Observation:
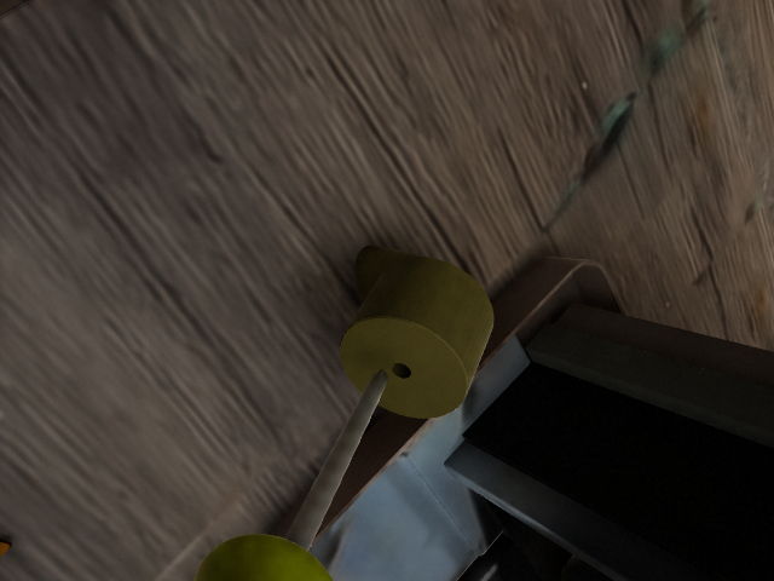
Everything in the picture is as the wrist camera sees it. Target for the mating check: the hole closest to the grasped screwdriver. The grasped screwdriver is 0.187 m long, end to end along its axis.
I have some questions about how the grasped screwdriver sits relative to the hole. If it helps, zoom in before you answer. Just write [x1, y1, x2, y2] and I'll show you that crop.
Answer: [300, 330, 440, 470]
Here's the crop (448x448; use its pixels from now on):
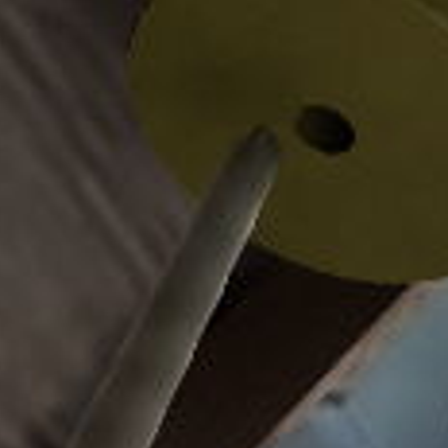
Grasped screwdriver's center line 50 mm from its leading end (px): [138, 391]

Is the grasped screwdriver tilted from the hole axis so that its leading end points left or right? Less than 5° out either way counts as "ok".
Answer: ok
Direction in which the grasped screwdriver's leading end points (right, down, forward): [0.18, -0.26, 0.95]
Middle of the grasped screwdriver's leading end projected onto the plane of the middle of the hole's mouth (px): [280, 106]
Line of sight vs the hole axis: 49°

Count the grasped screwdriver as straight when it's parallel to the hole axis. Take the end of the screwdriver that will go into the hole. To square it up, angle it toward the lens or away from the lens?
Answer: Toward the lens
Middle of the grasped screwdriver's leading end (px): [266, 132]
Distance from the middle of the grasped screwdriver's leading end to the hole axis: 4.7 mm
